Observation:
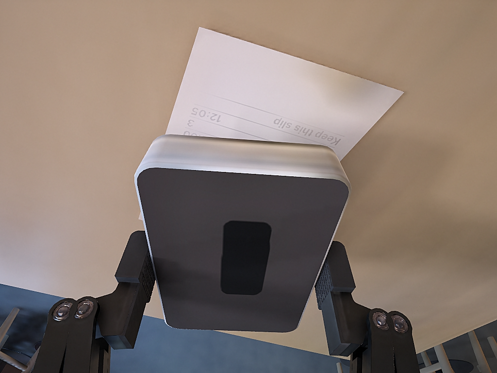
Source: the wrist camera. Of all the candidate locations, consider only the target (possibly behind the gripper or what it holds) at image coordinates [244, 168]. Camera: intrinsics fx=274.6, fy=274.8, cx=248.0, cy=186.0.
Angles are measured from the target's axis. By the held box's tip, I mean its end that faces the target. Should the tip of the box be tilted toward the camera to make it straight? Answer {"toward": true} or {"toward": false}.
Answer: {"toward": true}
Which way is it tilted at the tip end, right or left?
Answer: left
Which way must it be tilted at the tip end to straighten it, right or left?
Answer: right
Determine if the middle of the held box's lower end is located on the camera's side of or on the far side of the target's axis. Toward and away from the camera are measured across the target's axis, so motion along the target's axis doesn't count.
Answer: Far side
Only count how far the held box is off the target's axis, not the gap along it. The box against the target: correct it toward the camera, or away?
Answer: toward the camera
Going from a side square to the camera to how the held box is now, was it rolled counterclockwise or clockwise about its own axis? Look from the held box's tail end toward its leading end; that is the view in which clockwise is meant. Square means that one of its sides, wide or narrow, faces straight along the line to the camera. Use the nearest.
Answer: Clockwise
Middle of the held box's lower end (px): (238, 236)
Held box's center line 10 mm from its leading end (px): (237, 256)
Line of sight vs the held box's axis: 48°
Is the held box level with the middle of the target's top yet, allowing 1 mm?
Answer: No
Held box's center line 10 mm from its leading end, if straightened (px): (236, 257)
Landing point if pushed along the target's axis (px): (242, 177)
